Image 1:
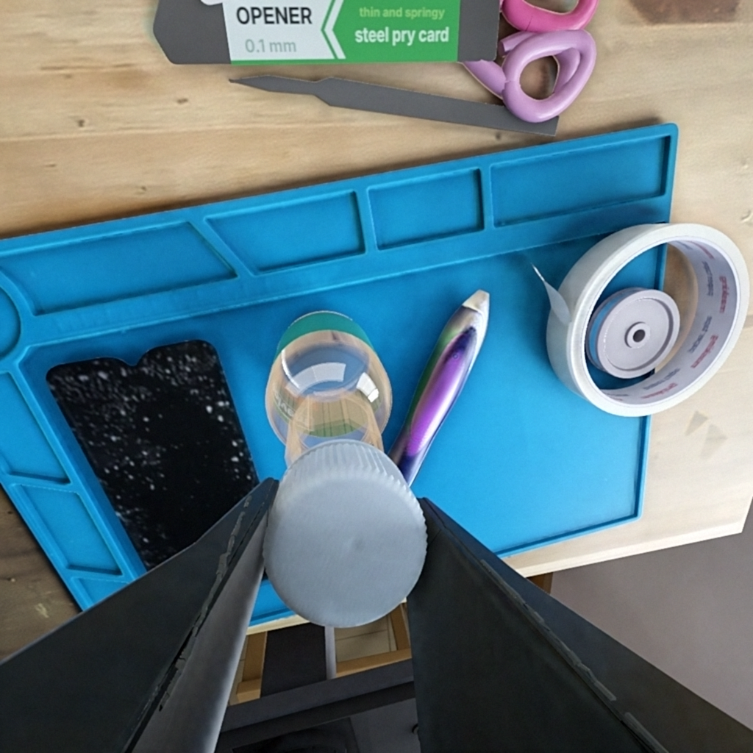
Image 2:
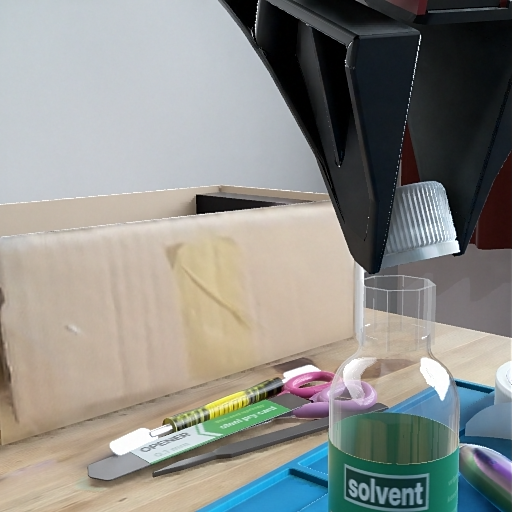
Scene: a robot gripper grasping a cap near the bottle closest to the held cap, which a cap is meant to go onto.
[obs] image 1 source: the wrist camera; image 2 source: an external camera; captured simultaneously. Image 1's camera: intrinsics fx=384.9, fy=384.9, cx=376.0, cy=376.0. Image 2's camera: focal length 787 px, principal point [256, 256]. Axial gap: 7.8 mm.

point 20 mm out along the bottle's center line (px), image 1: [343, 517]
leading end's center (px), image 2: [411, 262]
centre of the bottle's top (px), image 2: [395, 282]
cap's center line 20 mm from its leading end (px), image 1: [346, 541]
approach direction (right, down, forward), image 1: [-0.16, -0.34, 0.93]
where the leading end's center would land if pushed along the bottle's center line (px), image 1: [339, 483]
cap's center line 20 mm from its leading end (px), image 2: [397, 203]
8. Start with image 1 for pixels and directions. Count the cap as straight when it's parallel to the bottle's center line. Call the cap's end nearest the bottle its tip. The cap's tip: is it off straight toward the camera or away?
Away, by 17°.
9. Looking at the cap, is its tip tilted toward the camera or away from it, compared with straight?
away
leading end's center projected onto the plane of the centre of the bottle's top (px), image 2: [410, 285]
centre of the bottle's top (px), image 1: [337, 464]
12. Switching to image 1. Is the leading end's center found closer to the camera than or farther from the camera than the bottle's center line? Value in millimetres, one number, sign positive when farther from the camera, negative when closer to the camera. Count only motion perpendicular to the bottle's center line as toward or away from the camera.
6.1
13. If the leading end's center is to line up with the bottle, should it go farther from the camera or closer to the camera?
closer
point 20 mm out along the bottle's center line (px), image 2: [396, 223]
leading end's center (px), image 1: [342, 503]
